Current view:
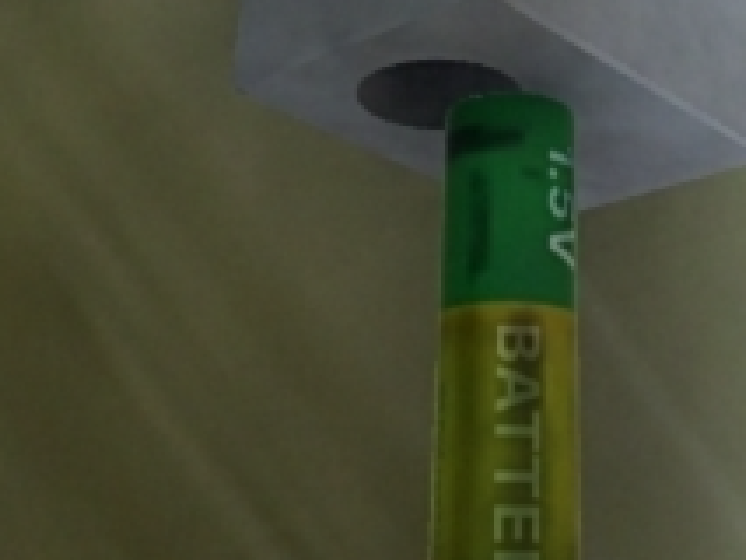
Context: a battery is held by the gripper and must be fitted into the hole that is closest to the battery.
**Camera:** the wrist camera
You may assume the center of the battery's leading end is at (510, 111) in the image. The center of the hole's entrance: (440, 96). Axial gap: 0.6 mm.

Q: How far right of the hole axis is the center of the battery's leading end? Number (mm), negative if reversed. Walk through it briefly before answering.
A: Leading end at (510, 111), hole at (440, 96)
Gap along the axis ≈ 0.6 mm
Pushed straight in, it lands at (510, 104)
Its miss has a component of 70.6 px right
Scale that way ≈ 12.58 px/mm
Offset = 70.6 / 12.58 = 5.6 mm
=> +5.6

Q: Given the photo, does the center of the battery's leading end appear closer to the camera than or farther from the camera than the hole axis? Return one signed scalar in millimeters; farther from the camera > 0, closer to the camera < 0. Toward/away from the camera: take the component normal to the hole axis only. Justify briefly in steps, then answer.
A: Leading end at (510, 111), hole at (440, 96)
Gap along the axis ≈ 0.6 mm
Pushed straight in, it lands at (510, 104)
Its miss has a component of 7.9 px farther from the camera
Scale that way ≈ 5.3 px/mm
Offset = 7.9 / 5.3 = 1.5 mm
=> +1.5

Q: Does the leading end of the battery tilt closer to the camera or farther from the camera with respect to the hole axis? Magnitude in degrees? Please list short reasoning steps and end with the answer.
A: Leading end at (510, 111)
30 mm back along its center line: (505, 523)
If it were straight, that would be at (509, 519)
The difference has a component of 5.6 px farther from the camera
At about 2.52 px/mm, that's 5.6 / 2.52 = 2.2 mm
Its tail end leans asin(2.2 / 30) = 4° that way, so its leading end points closer to the camera
=> closer, 4°

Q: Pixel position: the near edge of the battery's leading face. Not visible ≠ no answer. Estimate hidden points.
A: (512, 87)

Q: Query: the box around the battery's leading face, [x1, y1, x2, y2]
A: [445, 87, 575, 132]

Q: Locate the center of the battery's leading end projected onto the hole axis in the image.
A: (439, 102)
